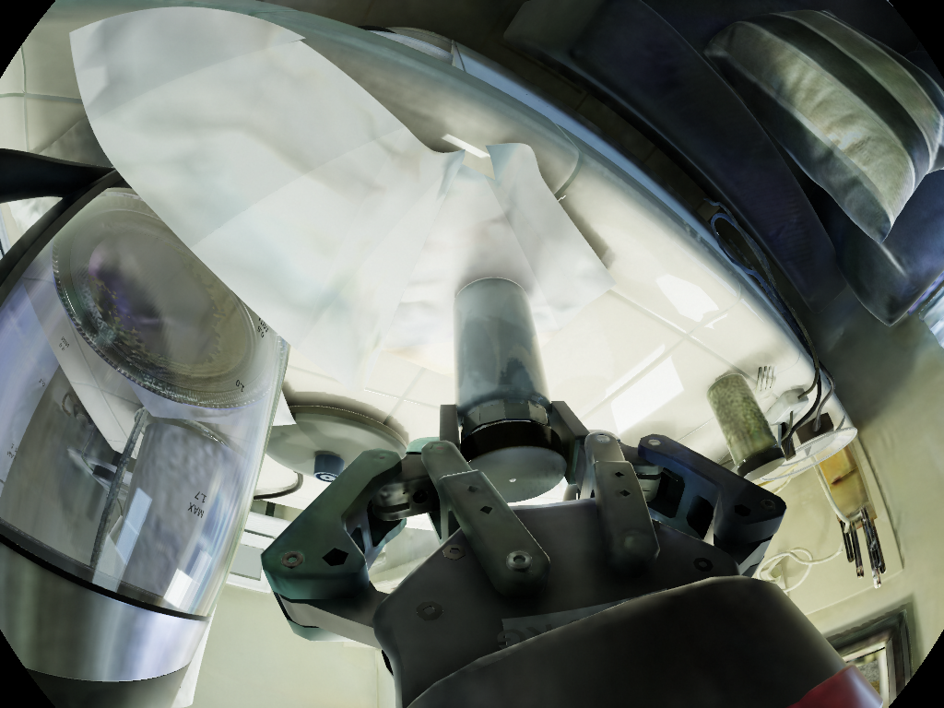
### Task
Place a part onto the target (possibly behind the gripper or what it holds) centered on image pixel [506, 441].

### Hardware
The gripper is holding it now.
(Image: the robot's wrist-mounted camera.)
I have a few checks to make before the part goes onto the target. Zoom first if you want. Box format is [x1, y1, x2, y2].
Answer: [440, 370, 620, 550]
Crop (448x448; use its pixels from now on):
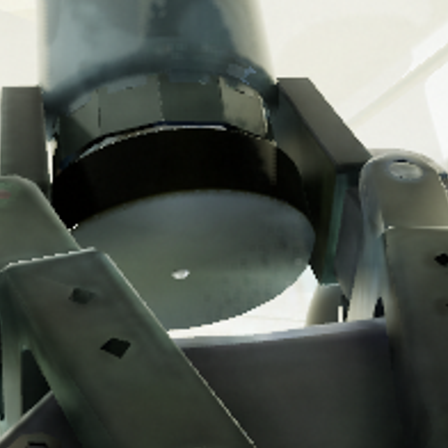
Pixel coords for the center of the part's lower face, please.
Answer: (171, 209)
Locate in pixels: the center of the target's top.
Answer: (166, 177)
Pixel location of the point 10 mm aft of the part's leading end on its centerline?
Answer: (178, 260)
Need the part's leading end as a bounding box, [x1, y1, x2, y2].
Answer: [37, 126, 301, 275]
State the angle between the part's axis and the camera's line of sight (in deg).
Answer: 57 deg
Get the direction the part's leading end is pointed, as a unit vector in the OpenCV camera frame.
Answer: [-0.06, -0.65, 0.75]
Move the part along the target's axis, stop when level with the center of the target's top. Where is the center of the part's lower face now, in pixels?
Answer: (167, 177)
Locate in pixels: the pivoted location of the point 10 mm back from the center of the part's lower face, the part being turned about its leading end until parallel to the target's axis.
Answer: (176, 264)
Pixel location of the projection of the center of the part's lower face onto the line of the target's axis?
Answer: (170, 209)
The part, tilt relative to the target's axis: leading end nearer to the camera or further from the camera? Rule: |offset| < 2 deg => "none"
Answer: further
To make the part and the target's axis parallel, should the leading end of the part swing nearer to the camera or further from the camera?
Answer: nearer
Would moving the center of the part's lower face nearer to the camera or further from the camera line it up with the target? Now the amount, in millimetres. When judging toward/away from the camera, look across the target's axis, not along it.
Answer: 0.0 mm
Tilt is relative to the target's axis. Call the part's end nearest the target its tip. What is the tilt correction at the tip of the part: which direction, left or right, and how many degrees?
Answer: Right, 2°
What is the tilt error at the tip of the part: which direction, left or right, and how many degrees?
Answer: Left, 2°
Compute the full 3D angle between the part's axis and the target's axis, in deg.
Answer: 9 deg
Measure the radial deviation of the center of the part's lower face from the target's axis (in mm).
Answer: 0.1 mm
